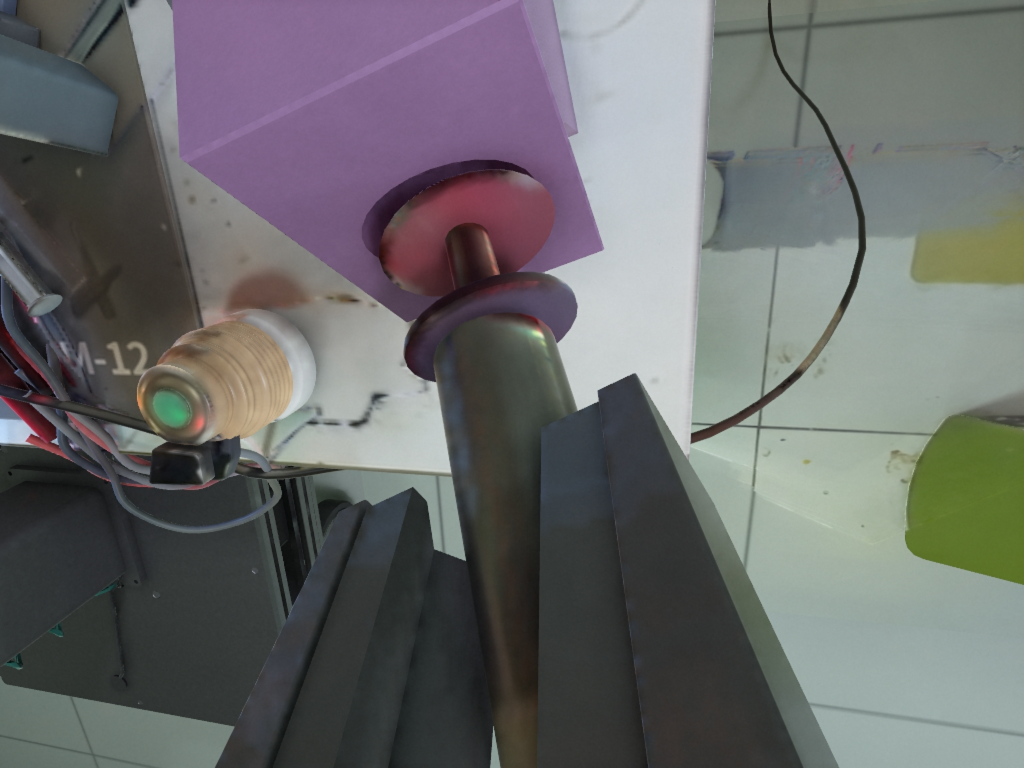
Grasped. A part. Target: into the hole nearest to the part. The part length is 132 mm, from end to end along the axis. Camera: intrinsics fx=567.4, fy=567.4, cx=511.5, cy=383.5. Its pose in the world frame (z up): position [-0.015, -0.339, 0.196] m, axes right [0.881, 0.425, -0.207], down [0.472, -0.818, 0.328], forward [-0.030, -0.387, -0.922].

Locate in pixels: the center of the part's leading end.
[465, 231]
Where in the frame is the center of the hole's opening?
[450, 218]
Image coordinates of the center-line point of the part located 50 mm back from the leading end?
[524, 476]
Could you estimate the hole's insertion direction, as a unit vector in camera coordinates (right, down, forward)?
[-0.22, -0.92, 0.32]
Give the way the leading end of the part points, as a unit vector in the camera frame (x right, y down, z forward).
[-0.21, -0.82, 0.53]
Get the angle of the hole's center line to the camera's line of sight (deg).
54°
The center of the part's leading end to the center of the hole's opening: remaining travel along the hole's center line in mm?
3.6 mm
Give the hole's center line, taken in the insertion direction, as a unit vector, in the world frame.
[-0.64, 0.54, -0.55]
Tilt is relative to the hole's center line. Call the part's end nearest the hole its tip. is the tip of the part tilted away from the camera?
yes
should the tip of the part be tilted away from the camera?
no
